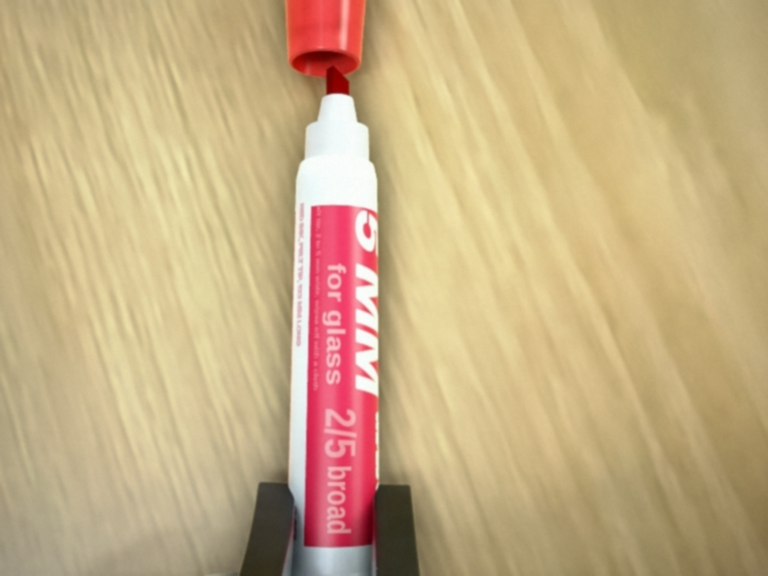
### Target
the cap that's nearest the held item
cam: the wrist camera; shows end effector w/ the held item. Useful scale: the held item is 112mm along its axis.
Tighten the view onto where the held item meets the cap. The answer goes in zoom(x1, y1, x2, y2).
zoom(210, 20, 420, 230)
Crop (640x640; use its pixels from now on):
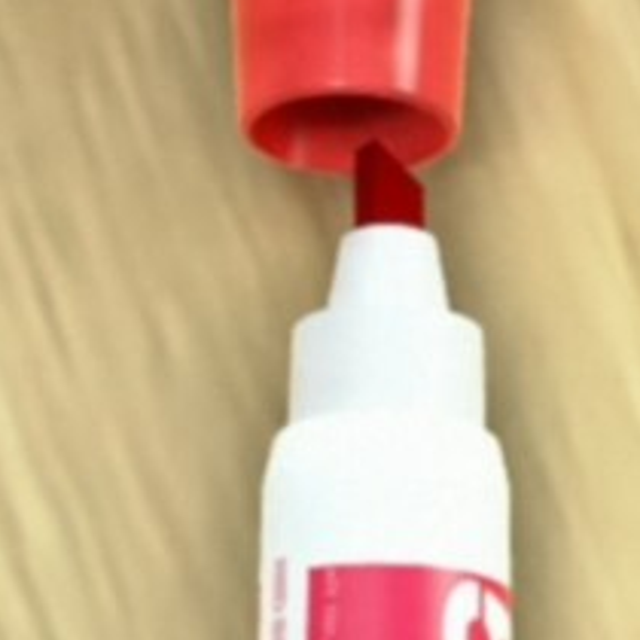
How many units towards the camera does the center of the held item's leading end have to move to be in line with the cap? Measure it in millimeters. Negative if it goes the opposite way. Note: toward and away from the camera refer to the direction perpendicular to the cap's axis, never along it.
0
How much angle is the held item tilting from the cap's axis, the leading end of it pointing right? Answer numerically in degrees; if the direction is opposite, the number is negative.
0
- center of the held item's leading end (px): [380, 148]
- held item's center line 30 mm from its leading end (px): [375, 579]
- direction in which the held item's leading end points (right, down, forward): [0.00, -0.99, 0.15]
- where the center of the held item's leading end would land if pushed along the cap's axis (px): [380, 133]
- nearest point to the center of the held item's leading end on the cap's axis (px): [348, 149]
